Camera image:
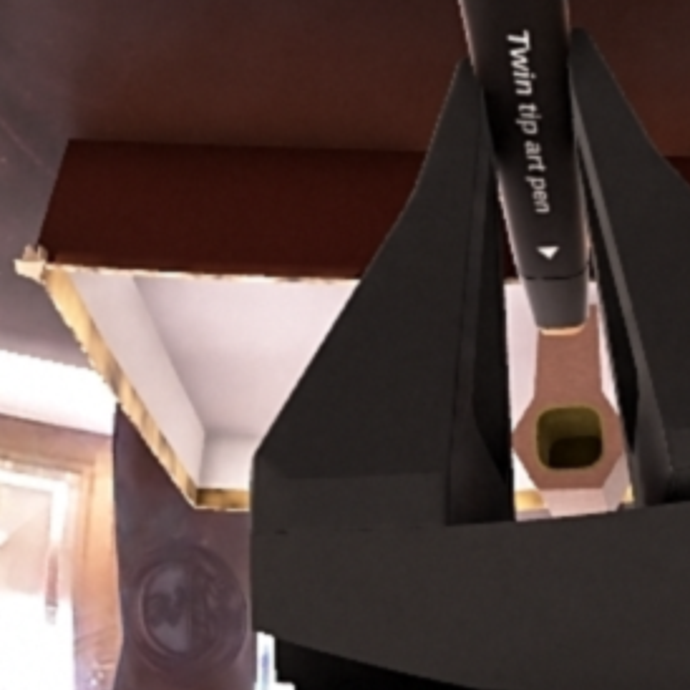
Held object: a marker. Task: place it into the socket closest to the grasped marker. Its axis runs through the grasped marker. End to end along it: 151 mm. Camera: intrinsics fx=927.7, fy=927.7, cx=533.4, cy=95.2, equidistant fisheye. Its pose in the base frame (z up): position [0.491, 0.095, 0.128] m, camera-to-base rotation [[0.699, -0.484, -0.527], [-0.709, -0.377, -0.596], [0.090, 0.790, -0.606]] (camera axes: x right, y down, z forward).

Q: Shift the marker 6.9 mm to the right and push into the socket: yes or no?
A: No. That move goes the wrong way. Tilt the marker's back end 3 deg to the left and 3 deg nearer to the camera, pivoting on its leading end. Shift the marker 6.9 mm to the left. Then slide it straight in.

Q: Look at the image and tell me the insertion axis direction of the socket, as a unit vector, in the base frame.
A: [-0.62, -0.78, 0.00]

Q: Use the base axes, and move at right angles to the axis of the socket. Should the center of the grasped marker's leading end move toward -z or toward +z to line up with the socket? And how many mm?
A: 2.4 mm +z

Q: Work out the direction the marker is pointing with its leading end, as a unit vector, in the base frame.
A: [-0.65, -0.76, 0.05]
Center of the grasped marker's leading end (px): [561, 315]
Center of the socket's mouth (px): [569, 437]
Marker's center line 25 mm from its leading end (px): [553, 259]
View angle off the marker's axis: 27 deg
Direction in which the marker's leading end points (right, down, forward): [0.09, 0.64, 0.76]
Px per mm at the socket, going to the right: 3.3

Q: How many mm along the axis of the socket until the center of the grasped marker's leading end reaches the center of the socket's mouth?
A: Can't tell exactly at this size: roughly 72 to 103 mm. A closer look would settle it.
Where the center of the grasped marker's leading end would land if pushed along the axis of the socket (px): [589, 427]
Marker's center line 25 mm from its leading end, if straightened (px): [549, 265]
